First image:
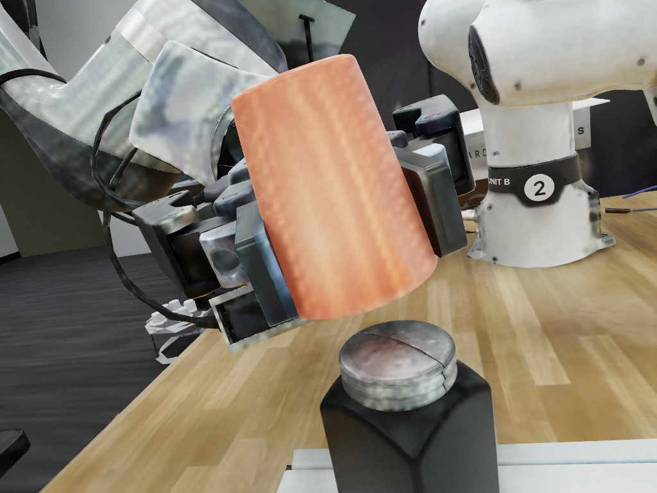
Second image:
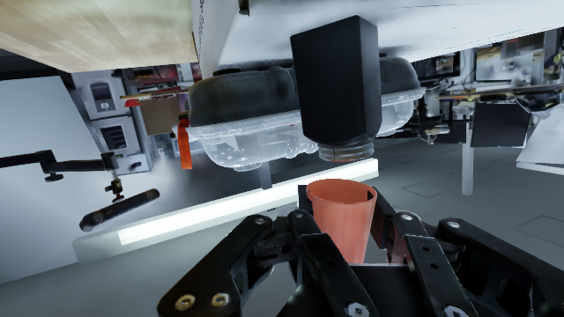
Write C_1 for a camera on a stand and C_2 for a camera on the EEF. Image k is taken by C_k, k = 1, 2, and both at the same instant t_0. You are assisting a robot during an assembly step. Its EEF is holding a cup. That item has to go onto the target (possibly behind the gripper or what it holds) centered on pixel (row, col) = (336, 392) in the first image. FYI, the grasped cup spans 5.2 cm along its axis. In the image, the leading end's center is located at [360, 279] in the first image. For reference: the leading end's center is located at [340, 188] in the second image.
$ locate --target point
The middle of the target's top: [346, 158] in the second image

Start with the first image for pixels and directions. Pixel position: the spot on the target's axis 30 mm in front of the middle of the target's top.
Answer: [373, 228]
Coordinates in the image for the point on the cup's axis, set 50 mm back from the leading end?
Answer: [294, 86]
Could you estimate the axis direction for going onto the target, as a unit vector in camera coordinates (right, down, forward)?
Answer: [0.19, 0.95, 0.25]
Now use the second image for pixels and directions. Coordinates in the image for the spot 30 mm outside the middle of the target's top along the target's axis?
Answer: [351, 206]
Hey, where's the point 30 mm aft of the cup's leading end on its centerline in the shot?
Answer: [338, 235]
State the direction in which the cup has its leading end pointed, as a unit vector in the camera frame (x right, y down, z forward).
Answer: [0.00, -0.97, -0.23]
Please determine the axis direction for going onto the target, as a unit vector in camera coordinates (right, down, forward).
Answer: [-0.14, -0.97, -0.22]
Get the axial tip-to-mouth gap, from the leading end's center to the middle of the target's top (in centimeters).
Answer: 1.7 cm
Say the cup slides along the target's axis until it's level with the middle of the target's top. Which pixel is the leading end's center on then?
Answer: [338, 160]
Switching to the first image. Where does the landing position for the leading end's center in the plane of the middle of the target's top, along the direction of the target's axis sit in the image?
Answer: [371, 337]
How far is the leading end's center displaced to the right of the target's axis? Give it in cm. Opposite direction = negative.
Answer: -0.6
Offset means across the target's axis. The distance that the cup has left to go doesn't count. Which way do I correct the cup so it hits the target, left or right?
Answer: right
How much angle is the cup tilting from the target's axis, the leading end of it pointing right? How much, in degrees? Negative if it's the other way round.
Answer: 8
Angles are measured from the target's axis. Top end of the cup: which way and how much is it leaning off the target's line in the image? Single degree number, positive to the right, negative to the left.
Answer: -8°
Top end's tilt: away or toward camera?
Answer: toward
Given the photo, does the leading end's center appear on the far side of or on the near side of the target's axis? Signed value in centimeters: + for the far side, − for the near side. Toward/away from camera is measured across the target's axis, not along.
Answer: 0.1
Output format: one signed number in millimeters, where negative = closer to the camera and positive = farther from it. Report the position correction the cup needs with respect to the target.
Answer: -1
